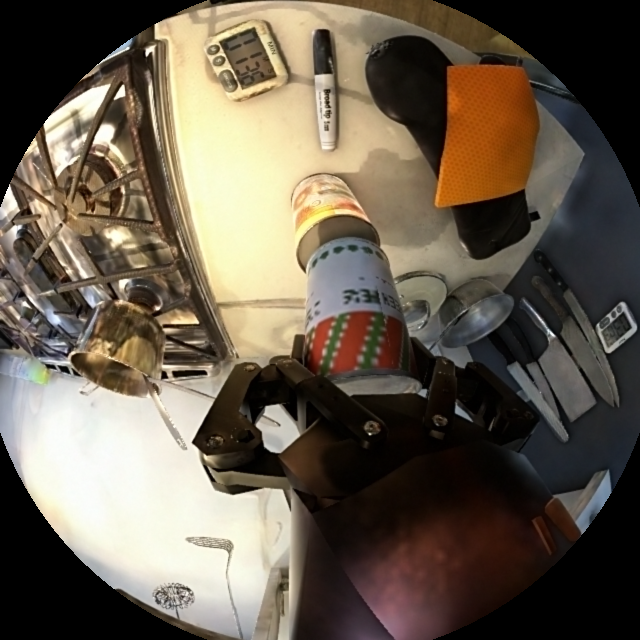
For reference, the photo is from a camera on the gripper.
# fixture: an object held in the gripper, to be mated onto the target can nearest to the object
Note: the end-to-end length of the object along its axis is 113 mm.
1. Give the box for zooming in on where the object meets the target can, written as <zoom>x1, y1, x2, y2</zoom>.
<zoom>140, 210, 460, 530</zoom>
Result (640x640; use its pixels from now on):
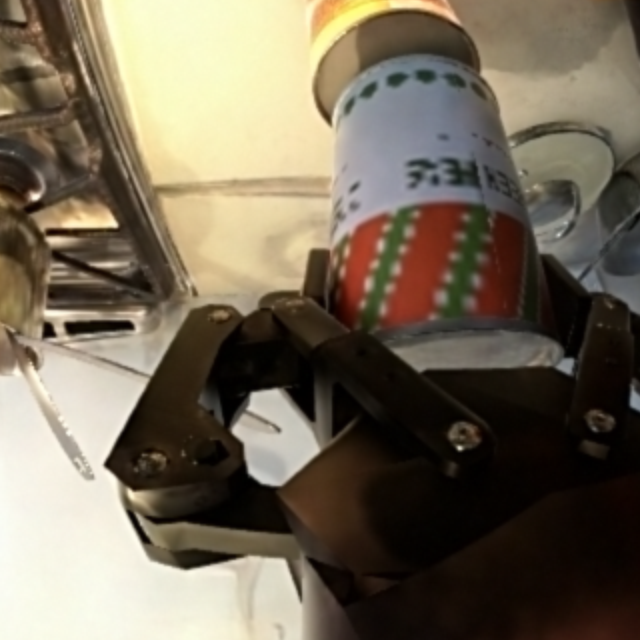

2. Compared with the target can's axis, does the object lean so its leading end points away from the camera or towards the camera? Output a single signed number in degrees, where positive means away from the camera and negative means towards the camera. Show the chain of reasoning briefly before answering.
If it were straight, the object would be seen about 45° from end-on
It's seen about 42° from end-on
Its rear end leans 45 - 42 = 3° towards the camera, so its leading end points away from the camera
Final answer: 3

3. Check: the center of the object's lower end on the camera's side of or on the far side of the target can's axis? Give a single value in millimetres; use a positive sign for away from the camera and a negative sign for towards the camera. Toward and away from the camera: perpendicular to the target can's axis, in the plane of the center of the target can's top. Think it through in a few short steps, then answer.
Leading end at [416, 124], target can at [399, 85]
Gap along the axis ≈ 9.2 mm
Pushed straight on, it lands at [412, 110]
Its miss has a component of 27.8 px away from the camera
Scale that way ≈ 1.67 px/mm
Offset = 27.8 / 1.67 = 16.6 mm
Final answer: 16.6

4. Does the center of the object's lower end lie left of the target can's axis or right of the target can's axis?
Right

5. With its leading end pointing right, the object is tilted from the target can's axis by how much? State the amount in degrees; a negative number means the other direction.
7

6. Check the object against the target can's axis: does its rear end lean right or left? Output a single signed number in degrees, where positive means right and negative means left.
-7
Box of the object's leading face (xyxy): [333, 54, 498, 179]
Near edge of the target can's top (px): [374, 15]
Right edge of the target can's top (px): [481, 60]
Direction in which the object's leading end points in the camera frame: [0.00, -0.80, 0.60]
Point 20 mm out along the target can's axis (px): [408, 115]
